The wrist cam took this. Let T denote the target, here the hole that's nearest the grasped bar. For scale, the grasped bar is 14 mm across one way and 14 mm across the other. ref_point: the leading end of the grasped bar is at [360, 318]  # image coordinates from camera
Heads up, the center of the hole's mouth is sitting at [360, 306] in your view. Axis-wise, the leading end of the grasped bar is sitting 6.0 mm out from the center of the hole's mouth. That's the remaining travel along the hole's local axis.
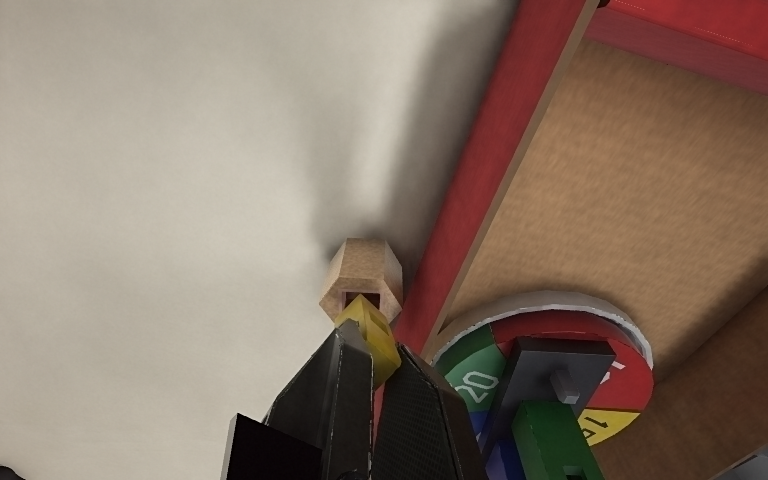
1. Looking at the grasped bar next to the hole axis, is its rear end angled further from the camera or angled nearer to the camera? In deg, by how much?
26° nearer
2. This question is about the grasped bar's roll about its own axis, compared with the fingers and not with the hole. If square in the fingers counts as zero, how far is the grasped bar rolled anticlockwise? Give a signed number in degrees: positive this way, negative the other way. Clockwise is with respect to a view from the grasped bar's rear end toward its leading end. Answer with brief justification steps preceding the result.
Across its leading end, its midline runs from [347, 331] to [373, 305]
Square in the fingers, that would run from [351, 334] to [369, 302]
So it's rolled about 15° clockwise
Answer: -15
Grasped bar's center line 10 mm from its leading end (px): [362, 328]
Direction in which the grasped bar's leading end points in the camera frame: [-0.12, -0.12, 0.99]
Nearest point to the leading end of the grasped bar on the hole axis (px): [359, 317]
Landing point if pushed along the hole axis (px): [361, 307]
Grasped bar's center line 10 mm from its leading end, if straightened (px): [358, 338]
